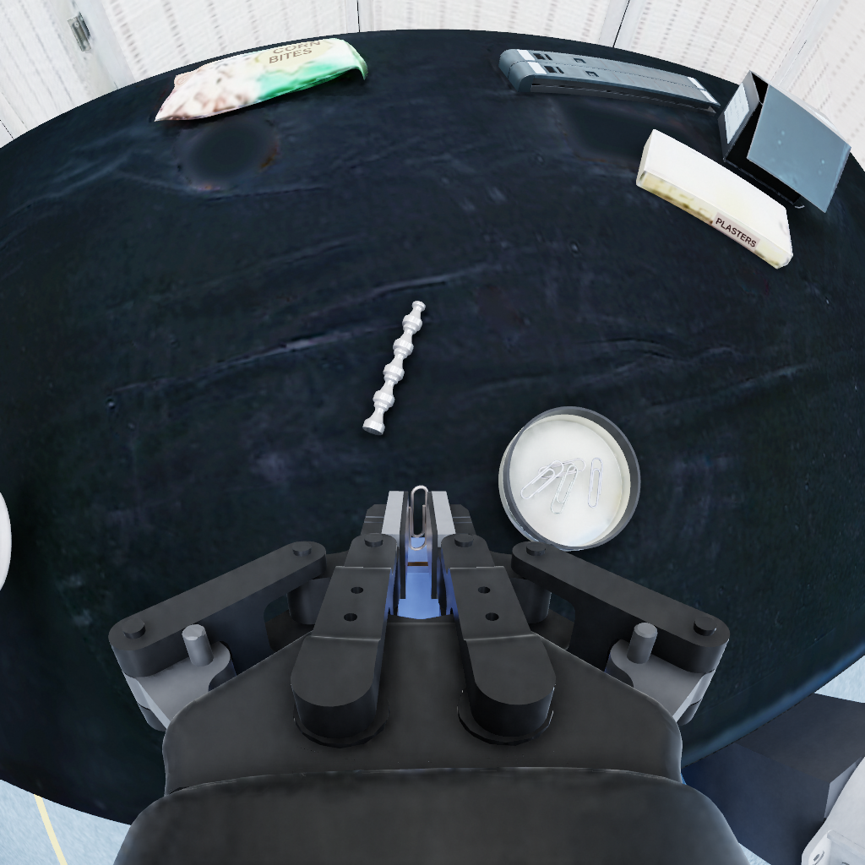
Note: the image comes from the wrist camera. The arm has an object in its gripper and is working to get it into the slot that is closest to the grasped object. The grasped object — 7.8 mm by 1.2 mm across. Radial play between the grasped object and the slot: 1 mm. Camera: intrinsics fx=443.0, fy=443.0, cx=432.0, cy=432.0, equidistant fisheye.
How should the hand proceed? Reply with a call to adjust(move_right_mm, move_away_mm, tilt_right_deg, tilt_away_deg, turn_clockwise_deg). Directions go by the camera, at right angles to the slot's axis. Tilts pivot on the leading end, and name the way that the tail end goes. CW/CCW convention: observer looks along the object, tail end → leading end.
adjust(0.4, 3.3, 0, 10, 20)

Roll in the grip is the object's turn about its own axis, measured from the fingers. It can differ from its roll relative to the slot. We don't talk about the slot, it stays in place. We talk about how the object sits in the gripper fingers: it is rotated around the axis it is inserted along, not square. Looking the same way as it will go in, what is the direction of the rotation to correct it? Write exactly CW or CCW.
CW

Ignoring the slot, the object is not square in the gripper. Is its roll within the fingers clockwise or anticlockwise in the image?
Anticlockwise

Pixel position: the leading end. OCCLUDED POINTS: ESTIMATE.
x=417, y=550

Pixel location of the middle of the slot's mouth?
x=418, y=563

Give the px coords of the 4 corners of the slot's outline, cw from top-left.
x=406, y=562, x=431, y=561, x=431, y=565, x=406, y=566

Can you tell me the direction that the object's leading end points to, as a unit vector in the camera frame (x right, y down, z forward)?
[-0.02, 0.92, 0.38]

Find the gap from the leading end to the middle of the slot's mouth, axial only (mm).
8.0 mm

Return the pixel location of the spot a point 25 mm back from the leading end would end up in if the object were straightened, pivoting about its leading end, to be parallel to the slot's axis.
x=418, y=489

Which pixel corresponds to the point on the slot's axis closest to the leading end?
x=419, y=546

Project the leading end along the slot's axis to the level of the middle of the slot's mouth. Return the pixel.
x=417, y=568

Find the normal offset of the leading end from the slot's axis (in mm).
3.3 mm
